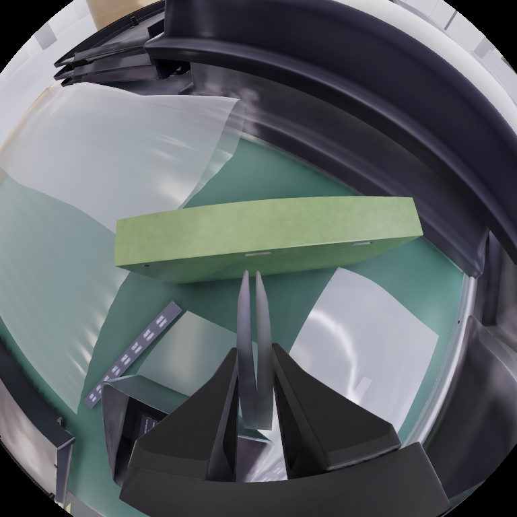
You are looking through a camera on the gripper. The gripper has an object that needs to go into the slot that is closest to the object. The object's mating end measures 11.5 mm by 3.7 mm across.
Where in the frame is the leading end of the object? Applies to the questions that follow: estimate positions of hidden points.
[251, 269]
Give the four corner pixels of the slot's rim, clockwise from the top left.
[245, 254], [271, 251], [270, 253], [245, 256]
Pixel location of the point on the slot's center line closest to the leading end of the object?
[260, 268]
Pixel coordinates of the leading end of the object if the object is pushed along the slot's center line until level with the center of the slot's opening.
[250, 254]
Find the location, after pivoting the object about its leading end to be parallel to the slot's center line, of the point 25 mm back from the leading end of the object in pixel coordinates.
[257, 323]
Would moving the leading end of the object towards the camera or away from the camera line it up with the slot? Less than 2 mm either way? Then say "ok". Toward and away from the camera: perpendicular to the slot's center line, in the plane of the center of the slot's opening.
ok
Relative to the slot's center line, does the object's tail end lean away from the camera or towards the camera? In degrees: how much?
16.0° away
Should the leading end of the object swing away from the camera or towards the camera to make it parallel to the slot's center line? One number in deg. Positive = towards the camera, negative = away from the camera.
-16.0
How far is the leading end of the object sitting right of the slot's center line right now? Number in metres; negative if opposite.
-0.0039
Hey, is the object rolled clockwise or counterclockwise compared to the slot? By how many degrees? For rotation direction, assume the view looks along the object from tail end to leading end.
7.5° counterclockwise
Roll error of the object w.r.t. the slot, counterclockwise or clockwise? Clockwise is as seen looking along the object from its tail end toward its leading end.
counterclockwise
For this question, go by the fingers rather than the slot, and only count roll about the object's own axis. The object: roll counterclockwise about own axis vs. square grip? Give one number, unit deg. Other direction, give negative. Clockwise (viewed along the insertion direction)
6.6
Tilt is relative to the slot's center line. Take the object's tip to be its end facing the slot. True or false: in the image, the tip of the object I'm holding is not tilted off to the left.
True
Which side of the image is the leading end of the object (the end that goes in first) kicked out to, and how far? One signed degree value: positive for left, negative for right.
-4.8°
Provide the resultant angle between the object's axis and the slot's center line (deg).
16.7
